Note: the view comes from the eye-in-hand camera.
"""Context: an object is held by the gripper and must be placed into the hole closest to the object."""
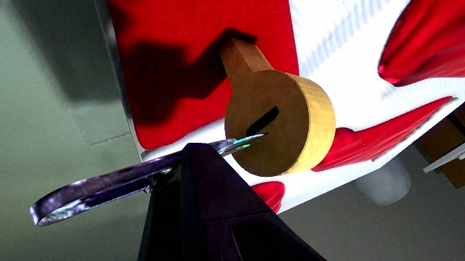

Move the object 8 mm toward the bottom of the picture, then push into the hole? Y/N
No. That move goes the wrong way. Tilt the object's tail end 11° toward the top of the picture and 5° to the far side, pivoting on its leading end. Move the object 8 mm toward the top of the picture. Then push it straight in.
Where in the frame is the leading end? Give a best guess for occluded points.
(261, 138)
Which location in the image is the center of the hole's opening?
(261, 123)
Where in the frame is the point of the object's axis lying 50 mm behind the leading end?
(192, 161)
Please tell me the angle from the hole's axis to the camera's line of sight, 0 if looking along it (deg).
38°
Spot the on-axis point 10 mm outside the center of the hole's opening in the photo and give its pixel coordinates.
(249, 122)
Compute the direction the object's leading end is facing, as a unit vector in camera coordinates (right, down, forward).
[0.62, -0.17, 0.76]
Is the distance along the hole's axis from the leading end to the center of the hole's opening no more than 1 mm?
Yes
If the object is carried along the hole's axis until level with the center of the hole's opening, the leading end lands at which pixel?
(262, 138)
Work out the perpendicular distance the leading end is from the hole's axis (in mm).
8 mm
